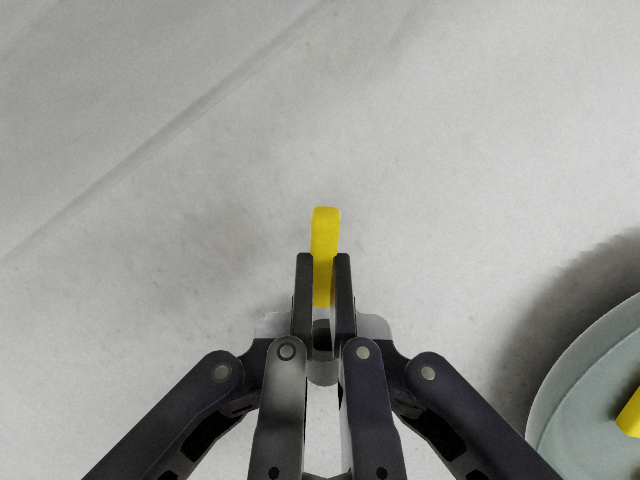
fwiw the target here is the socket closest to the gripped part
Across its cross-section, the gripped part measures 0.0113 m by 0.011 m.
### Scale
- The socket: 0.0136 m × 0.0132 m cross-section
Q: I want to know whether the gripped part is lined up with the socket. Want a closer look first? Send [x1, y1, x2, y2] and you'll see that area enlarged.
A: [240, 210, 390, 360]
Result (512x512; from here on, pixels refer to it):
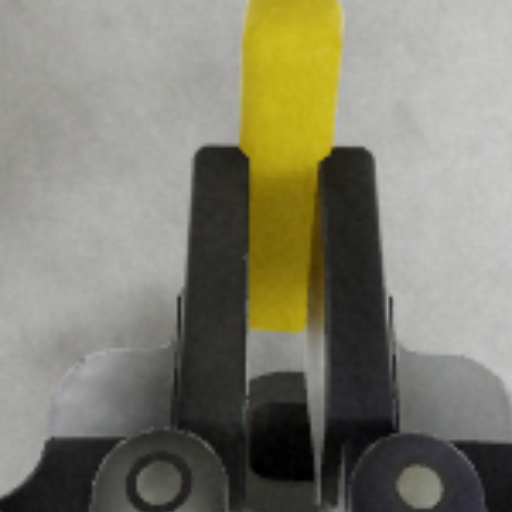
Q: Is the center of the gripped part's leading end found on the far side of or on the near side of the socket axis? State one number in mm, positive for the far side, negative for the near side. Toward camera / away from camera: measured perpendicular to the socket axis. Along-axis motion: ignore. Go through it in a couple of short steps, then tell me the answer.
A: Leading end at (276, 307), socket at (291, 440)
Gap along the axis ≈ 28.6 mm
Pushed straight in, it lands at (274, 420)
Its miss has a component of 19.5 px to the far side
Scale that way ≈ 5.65 px/mm
Offset = 19.5 / 5.65 = 3.5 mm
Final answer: 3.5
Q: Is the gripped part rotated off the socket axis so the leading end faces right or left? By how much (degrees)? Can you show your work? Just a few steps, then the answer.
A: Leading end at (276, 307)
50 mm back along its center line: (293, 26)
If it were straight, that would be at (283, 22)
The difference has a component of 10.1 px right
At about 9.1 px/mm, that's 10.1 / 9.1 = 1.1 mm
Its rear end leans asin(1.1 / 50) = 1° that way, so its leading end points left
Final answer: left, 1°
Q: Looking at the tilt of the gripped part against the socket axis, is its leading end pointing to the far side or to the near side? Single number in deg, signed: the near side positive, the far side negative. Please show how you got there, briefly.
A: If it were straight, the gripped part would be seen about 38° from end-on
It's seen about 37° from end-on
Its rear end leans 38 - 37 = 1° to the near side, so its leading end points to the far side
Final answer: -1
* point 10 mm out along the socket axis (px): (293, 404)
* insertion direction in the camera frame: [-0.01, 0.75, 0.66]
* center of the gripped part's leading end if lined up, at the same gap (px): (296, 327)
